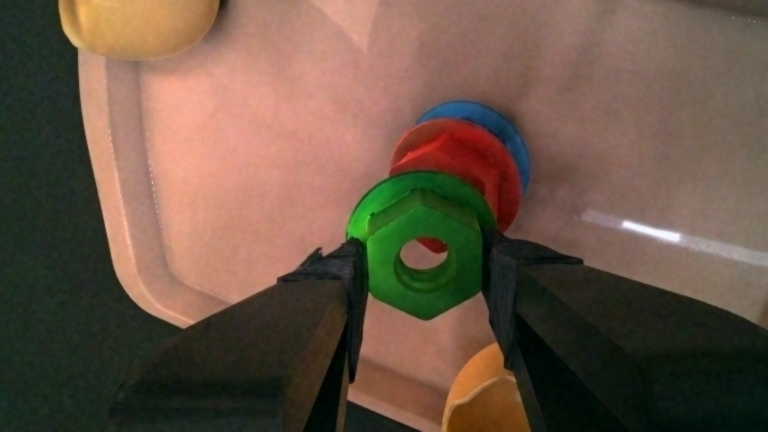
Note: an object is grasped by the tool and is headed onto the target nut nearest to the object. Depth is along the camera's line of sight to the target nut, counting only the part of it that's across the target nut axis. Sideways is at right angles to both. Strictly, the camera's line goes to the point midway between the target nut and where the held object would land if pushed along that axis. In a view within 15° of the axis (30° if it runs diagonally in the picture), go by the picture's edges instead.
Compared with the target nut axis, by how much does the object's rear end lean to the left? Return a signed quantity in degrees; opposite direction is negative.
-18
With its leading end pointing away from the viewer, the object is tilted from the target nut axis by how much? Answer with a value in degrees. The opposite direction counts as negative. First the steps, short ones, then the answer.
Leading end at [421, 240]
10 mm back along its center line: [424, 259]
If it were straight, that would be at [403, 260]
The difference has a component of 12.0 px toward the viewer
At about 3.75 px/mm, that's 12.0 / 3.75 = 3.2 mm
Its rear end leans asin(3.2 / 10) = 19° that way, so its leading end points away from the viewer
Answer: +19
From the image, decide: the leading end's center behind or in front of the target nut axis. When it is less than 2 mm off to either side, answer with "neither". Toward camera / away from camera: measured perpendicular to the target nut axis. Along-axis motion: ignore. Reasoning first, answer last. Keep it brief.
Leading end at [421, 240], target nut at [434, 204]
Gap along the axis ≈ 8.4 mm
Pushed straight on, it lands at [435, 225]
Its miss has a component of 14.8 px away from the viewer
Scale that way ≈ 3.58 px/mm
Offset = 14.8 / 3.58 = 4.1 mm
Answer: behind
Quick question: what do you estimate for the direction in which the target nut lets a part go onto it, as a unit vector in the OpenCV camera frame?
[0.43, -0.40, 0.81]
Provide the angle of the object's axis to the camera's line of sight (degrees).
24°
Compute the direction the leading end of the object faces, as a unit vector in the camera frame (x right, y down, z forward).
[-0.01, -0.37, 0.93]
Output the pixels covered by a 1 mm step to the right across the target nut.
4.3
